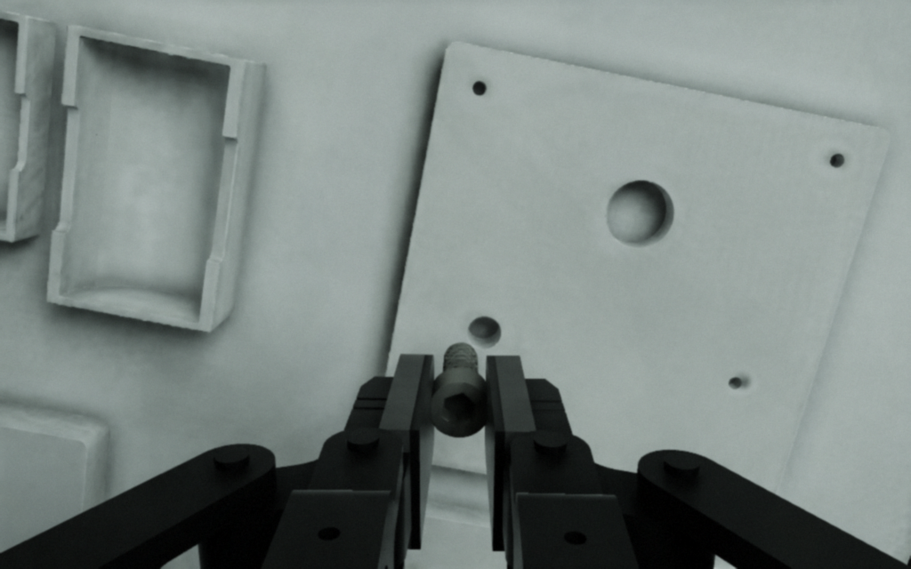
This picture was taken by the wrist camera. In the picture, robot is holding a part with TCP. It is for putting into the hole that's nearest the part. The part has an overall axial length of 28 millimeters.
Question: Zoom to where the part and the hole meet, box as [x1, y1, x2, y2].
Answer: [410, 290, 540, 420]
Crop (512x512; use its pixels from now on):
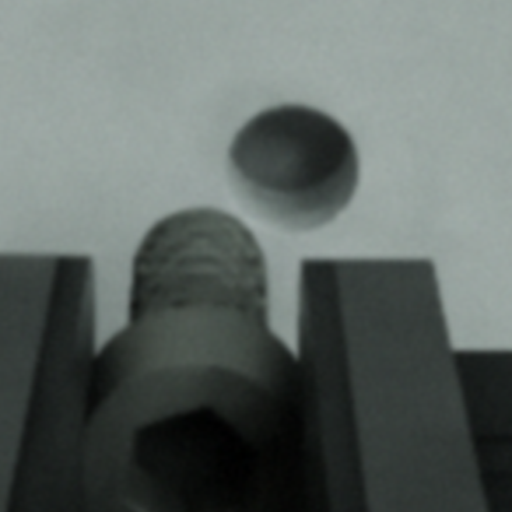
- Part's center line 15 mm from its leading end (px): (197, 373)
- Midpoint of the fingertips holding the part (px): (193, 485)
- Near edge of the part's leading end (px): (196, 207)
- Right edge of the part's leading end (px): (268, 267)
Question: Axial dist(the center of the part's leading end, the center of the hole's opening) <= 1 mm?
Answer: No
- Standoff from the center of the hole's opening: 21.3 mm
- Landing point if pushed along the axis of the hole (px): (200, 166)
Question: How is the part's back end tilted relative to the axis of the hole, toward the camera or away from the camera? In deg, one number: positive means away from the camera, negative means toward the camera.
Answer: 3
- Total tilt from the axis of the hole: 3°
